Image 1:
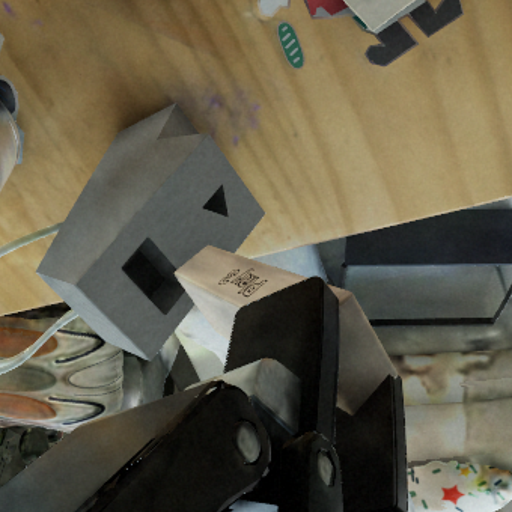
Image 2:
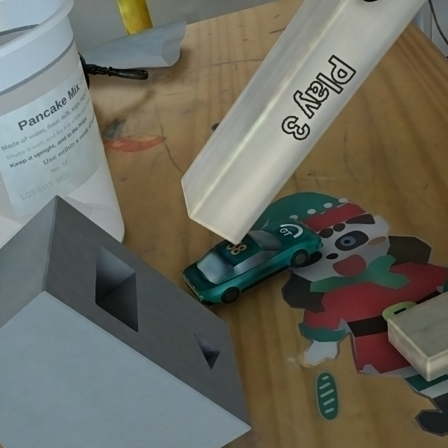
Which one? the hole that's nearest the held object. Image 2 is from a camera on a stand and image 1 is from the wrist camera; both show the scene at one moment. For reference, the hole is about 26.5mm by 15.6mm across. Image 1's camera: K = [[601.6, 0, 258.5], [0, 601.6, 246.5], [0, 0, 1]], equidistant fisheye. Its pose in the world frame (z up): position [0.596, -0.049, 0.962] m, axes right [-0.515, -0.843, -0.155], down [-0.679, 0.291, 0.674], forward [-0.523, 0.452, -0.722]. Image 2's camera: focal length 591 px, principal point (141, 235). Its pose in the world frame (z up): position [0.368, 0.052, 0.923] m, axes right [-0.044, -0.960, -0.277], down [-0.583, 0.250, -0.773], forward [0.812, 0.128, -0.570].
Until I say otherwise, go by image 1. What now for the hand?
Swing the held object's back end 6.0° toward the top of the picture and 12.7° to the far side, pivoting on its leading end. Roll it 7.3° counterclockwise, as seen from its back end. Then push it straight in.
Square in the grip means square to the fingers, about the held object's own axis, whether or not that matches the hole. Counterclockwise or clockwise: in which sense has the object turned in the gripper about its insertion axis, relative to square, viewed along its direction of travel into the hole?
Clockwise
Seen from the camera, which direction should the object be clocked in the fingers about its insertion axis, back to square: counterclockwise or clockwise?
counterclockwise
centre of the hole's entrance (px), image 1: (156, 276)
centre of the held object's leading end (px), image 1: (212, 289)
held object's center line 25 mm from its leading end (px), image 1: (247, 306)
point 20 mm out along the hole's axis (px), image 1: (187, 283)
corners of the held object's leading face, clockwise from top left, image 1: (172, 272), (208, 243), (249, 304), (215, 333)
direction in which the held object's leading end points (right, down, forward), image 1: [-0.46, -0.13, 0.88]
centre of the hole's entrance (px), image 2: (117, 286)
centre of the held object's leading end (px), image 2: (206, 211)
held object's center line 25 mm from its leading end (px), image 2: (265, 131)
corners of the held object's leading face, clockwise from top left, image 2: (179, 180), (222, 206), (237, 247), (187, 217)
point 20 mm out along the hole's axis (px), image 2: (168, 243)
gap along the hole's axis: 34 mm
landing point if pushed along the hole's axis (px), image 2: (116, 285)
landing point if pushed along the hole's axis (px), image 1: (156, 276)
